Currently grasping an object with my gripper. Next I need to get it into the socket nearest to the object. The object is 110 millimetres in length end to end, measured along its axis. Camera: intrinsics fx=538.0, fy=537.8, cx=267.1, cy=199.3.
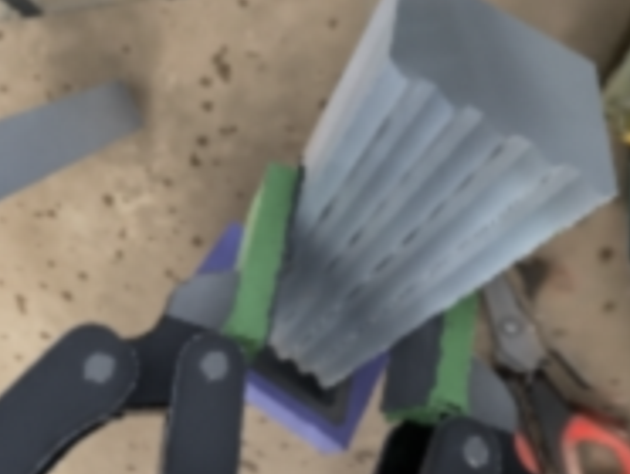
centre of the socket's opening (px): [294, 332]
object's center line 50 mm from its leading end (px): [348, 244]
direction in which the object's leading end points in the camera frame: [-0.25, 0.51, 0.82]
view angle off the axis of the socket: 20 deg

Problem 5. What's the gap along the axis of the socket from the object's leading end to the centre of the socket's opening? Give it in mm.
Can't tell exactly at this size: about 3 to 22 mm. A closer look would settle it.
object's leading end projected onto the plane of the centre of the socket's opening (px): [283, 321]
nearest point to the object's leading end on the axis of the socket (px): [300, 327]

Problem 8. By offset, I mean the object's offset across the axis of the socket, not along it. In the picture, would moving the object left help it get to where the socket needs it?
No

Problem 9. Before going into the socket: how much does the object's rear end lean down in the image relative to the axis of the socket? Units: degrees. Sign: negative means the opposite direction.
-5

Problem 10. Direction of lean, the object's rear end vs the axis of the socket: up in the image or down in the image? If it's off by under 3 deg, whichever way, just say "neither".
up

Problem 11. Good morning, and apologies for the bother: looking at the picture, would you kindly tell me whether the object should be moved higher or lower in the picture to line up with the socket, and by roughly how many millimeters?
Lower, by 3.6 mm
